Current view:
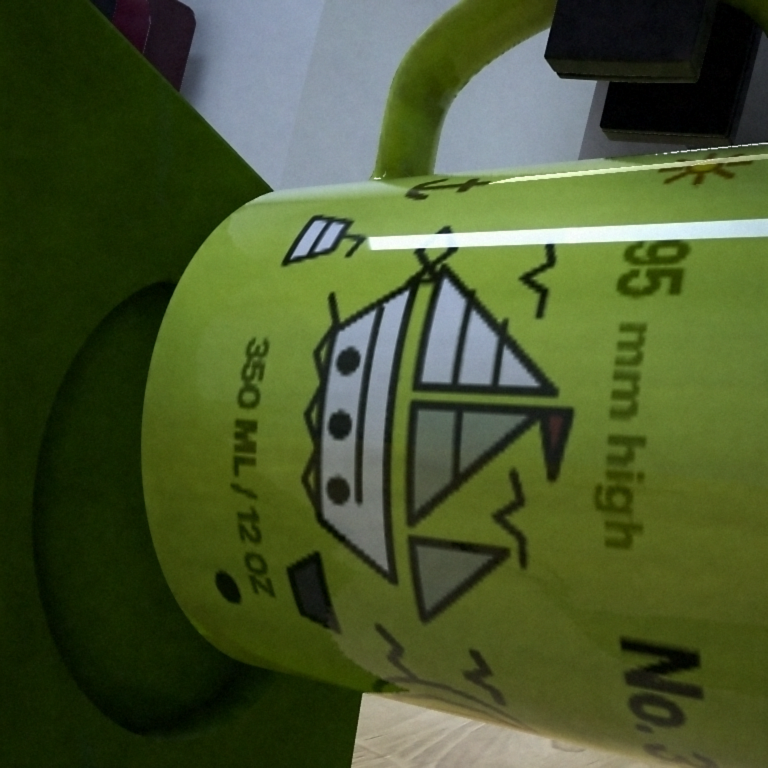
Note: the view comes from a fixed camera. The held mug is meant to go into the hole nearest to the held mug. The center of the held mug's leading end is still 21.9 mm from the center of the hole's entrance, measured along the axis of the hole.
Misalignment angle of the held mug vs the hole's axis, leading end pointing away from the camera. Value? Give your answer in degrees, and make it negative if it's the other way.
1

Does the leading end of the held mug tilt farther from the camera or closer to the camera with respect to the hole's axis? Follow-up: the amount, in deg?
farther, 1°

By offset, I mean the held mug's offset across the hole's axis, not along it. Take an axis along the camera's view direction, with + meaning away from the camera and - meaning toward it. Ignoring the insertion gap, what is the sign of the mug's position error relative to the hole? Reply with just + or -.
-

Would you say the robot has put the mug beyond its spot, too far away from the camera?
No

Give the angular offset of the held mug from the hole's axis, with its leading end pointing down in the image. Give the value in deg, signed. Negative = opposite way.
-5

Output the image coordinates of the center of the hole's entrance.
[213, 501]

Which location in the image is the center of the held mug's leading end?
[306, 426]

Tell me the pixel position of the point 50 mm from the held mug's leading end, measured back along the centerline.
[575, 445]

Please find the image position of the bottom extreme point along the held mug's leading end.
[290, 661]

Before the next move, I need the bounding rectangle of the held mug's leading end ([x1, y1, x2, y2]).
[136, 189, 416, 664]

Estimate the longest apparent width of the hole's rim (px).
465 px

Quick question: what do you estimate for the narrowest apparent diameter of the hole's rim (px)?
299 px

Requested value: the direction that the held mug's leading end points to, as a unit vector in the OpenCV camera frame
[-0.86, -0.03, 0.50]

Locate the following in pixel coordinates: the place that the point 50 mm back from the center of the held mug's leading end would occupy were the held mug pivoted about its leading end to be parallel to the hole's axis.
[578, 419]

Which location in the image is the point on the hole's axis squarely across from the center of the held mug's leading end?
[310, 503]

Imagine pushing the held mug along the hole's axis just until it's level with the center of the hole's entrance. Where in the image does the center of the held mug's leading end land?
[210, 429]
